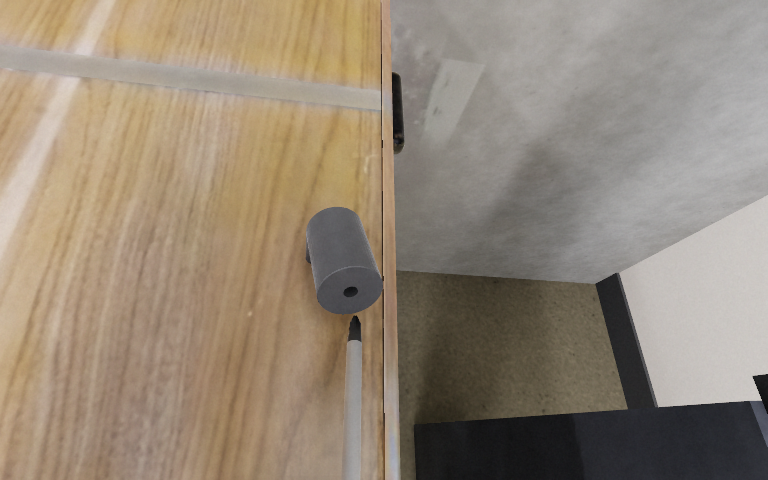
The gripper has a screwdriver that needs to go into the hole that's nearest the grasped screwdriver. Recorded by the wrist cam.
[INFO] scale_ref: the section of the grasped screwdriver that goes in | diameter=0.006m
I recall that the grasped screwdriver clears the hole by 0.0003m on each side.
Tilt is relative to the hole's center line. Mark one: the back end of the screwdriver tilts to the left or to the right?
left
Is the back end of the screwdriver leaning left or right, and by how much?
Left, 13°
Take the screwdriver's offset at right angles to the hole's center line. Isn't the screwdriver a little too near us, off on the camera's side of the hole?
No
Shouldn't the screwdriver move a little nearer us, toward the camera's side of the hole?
Yes
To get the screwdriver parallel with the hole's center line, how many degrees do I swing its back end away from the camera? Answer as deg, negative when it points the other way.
0
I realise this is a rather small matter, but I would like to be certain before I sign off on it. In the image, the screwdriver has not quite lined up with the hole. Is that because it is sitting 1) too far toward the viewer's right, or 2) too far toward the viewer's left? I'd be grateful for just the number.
2
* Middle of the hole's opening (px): [350, 291]
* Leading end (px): [355, 316]
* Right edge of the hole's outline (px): [357, 290]
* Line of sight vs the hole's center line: 47°
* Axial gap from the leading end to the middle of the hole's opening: 12 mm
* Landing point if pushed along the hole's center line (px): [350, 296]
